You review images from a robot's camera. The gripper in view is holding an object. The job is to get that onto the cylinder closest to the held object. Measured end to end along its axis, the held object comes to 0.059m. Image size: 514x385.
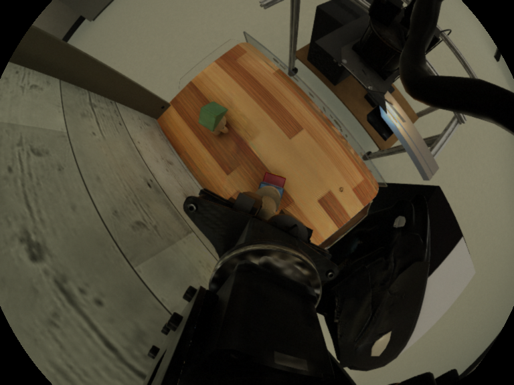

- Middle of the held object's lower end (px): [264, 207]
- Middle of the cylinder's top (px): [266, 200]
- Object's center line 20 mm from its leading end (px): [264, 211]
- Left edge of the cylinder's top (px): [252, 200]
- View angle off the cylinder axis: 7.5°
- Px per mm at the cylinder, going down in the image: 0.9
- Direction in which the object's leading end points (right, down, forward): [0.04, -0.14, 0.99]
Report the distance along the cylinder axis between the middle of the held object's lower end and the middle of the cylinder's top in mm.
Hard to tell when looking along the axis: probably 0 to 17 mm. A look from the side would settle it.
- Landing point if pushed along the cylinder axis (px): [264, 206]
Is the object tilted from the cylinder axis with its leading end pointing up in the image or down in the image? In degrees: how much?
4.3° up
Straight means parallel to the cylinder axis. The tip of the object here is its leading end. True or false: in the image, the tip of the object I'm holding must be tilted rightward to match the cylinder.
True
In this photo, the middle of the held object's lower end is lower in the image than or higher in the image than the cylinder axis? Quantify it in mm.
7 mm lower
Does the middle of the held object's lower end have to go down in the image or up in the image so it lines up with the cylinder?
Up
